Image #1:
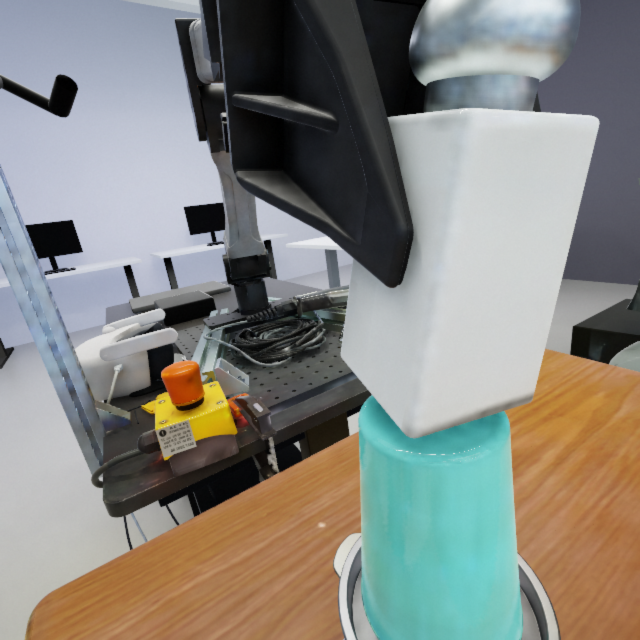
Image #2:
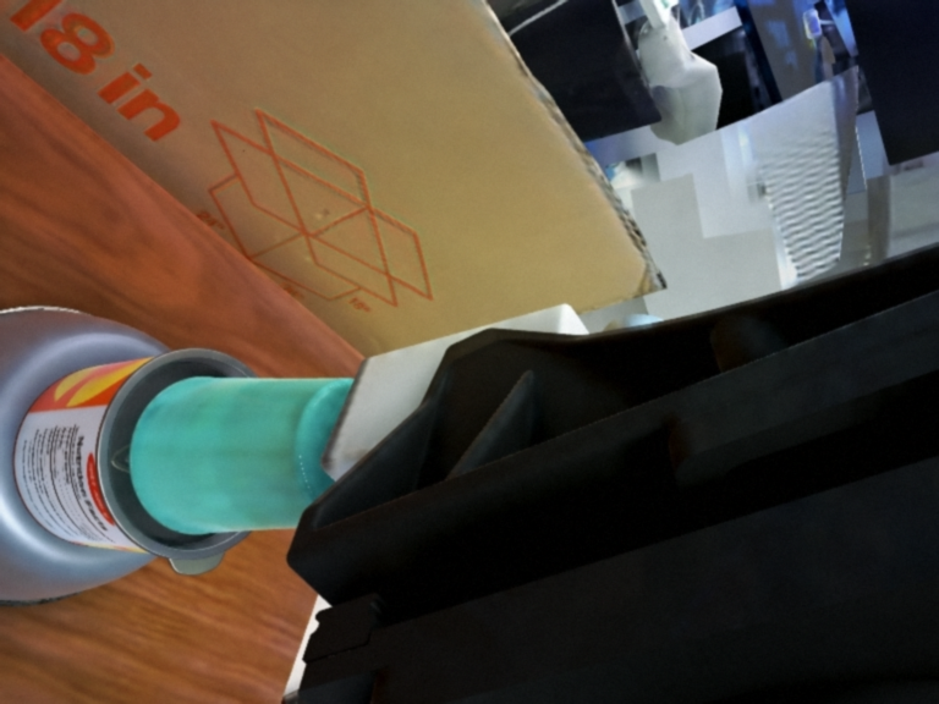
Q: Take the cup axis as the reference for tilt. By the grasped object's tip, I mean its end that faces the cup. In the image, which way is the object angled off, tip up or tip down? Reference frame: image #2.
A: Tip down
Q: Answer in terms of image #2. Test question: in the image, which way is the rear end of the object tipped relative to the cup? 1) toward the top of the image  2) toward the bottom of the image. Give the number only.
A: 1
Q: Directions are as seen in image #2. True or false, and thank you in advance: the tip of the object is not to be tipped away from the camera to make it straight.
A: False
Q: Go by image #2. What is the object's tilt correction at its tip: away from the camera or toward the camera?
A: The tip needs 3° away from the camera.
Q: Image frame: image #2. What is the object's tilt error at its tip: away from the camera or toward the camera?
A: The tip is off by 3° toward the camera.
